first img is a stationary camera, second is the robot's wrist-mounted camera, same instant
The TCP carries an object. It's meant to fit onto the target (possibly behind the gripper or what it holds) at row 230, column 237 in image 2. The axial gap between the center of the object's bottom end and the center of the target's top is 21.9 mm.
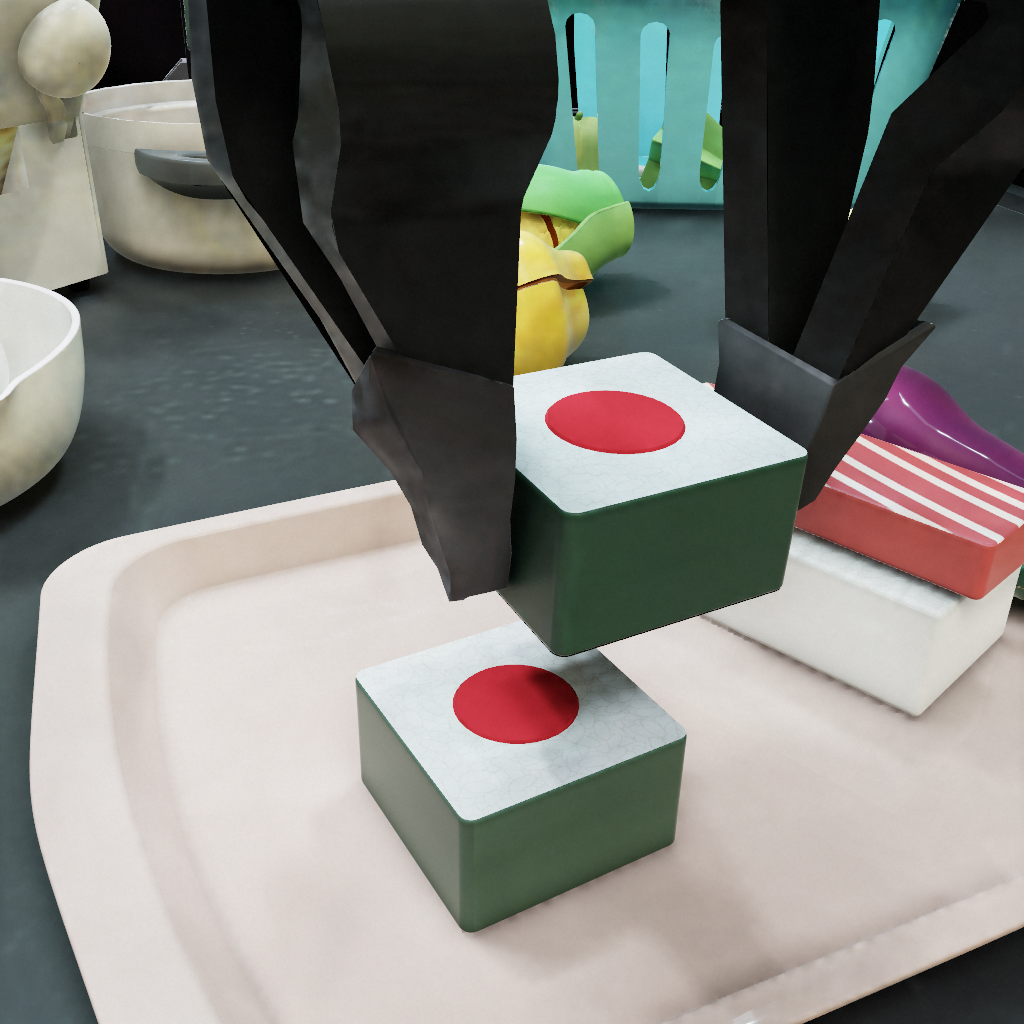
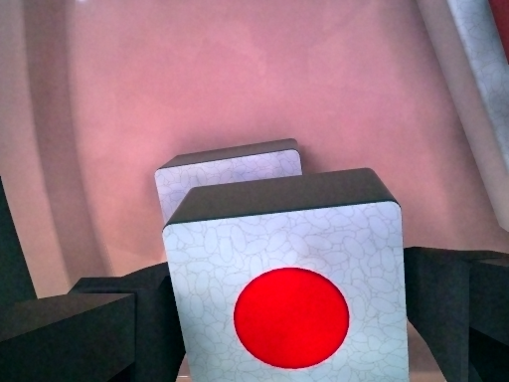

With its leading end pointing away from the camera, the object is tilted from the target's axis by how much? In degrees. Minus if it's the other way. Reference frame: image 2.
-3

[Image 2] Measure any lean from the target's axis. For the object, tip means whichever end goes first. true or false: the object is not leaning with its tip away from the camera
true

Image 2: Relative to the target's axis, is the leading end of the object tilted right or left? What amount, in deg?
1° left

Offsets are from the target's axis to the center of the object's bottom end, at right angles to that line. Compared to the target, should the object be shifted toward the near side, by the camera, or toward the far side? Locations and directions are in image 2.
Toward the far side, 2.5 mm.

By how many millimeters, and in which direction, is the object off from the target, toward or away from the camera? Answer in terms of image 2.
2.5 mm toward the camera

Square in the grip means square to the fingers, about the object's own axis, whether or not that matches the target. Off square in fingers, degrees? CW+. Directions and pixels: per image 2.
-2°

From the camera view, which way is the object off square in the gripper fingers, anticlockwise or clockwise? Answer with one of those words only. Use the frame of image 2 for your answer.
anticlockwise

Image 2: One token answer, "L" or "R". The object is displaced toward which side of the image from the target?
R

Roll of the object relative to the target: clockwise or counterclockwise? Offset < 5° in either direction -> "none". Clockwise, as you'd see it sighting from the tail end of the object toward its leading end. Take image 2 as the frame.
none

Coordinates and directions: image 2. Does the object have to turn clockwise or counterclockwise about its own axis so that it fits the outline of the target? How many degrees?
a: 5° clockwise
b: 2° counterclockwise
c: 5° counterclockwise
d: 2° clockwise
b
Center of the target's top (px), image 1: (515, 700)
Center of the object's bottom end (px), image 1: (602, 554)
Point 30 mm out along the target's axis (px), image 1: (520, 521)
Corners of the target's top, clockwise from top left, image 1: (349, 670), (555, 606), (694, 733), (464, 824)
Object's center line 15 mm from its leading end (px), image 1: (611, 461)
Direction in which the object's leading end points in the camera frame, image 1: [-0.04, 0.86, 0.51]
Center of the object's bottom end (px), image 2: (289, 262)
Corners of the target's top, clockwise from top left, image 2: (151, 169), (299, 147), (319, 289), (180, 305)
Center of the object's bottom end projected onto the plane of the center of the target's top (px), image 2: (288, 228)
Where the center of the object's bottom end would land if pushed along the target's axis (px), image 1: (594, 679)
